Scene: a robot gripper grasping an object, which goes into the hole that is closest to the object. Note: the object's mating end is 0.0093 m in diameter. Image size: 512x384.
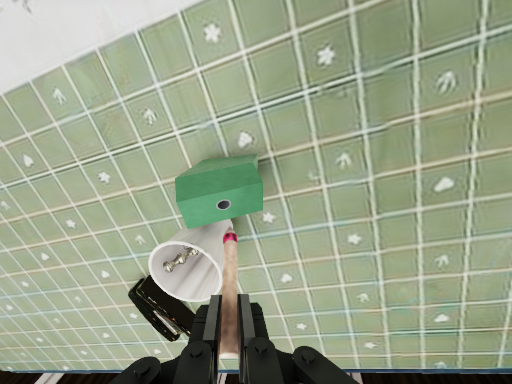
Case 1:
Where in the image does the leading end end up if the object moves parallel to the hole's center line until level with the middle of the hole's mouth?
[227, 215]
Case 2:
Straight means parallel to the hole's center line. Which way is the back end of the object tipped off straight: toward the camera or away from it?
The back end is tipped toward the camera.
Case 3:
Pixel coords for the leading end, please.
[229, 225]
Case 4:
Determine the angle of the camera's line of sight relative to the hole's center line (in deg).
47 deg
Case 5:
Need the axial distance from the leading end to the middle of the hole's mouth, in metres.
0.0114 m
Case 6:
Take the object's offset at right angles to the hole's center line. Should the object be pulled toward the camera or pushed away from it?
pulled
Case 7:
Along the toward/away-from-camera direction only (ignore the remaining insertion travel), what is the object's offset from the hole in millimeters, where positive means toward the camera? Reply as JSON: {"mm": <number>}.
{"mm": -15.3}
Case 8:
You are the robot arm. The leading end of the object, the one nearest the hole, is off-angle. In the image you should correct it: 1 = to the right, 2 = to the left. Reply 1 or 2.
2
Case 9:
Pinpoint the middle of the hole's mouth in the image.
[223, 204]
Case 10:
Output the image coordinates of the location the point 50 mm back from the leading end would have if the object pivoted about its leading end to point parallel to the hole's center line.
[244, 280]
